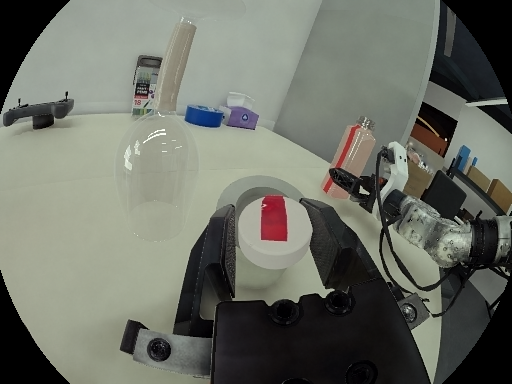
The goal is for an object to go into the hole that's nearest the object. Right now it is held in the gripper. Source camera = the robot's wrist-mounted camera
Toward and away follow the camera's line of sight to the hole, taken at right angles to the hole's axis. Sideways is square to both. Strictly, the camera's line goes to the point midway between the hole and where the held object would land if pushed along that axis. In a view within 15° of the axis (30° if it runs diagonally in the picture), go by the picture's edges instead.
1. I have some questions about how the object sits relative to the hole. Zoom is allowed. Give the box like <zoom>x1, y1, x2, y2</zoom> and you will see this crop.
<zoom>150, 150, 370, 370</zoom>
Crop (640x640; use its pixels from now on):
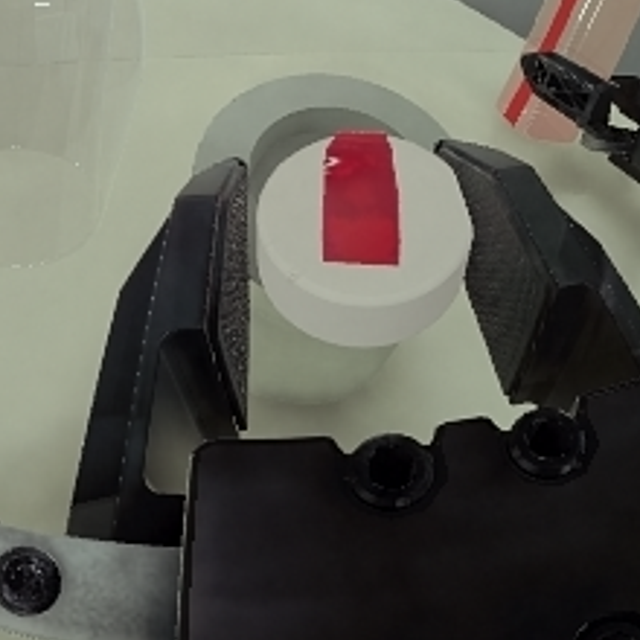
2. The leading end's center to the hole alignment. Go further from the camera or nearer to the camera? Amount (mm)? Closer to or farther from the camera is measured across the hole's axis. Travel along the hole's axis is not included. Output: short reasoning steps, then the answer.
Leading end at (362, 252), hole at (339, 173)
Gap along the axis ≈ 6.6 mm
Pushed straight in, it lands at (355, 267)
Its miss has a component of 82.2 px nearer to the camera
Scale that way ≈ 3.9 px/mm
Offset = 82.2 / 3.9 = 21.1 mm
So: Further, 21.1 mm
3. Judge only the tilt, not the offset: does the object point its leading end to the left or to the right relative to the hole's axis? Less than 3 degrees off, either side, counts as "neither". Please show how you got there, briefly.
Leading end at (362, 252)
10 mm back along its center line: (365, 221)
If it were straight, that would be at (375, 226)
The difference has a component of 10.6 px to the left
At about 5.6 px/mm, that's 10.6 / 5.6 = 1.9 mm
Its tail end leans asin(1.9 / 10) = 11° that way, so its leading end points to the right
So: Right
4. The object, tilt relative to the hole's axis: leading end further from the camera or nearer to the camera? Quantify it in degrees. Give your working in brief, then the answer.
Leading end at (362, 252)
10 mm back along its center line: (365, 221)
If it were straight, that would be at (375, 226)
The difference has a component of 2.0 px further from the camera
At about 4.69 px/mm, that's 2.0 / 4.69 = 0.4 mm
Its tail end leans asin(0.4 / 10) = 2° that way, so its leading end points nearer to the camera
So: Nearer, 2 degrees
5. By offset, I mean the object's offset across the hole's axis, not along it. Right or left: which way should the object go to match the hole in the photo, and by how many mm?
Left, 10.3 mm
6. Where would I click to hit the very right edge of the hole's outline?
(425, 204)
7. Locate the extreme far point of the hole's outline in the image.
(364, 112)
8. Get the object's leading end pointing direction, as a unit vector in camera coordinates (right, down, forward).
[0.03, 0.74, 0.68]
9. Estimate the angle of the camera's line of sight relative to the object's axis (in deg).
34 degrees
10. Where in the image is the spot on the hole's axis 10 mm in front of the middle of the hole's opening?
(348, 146)
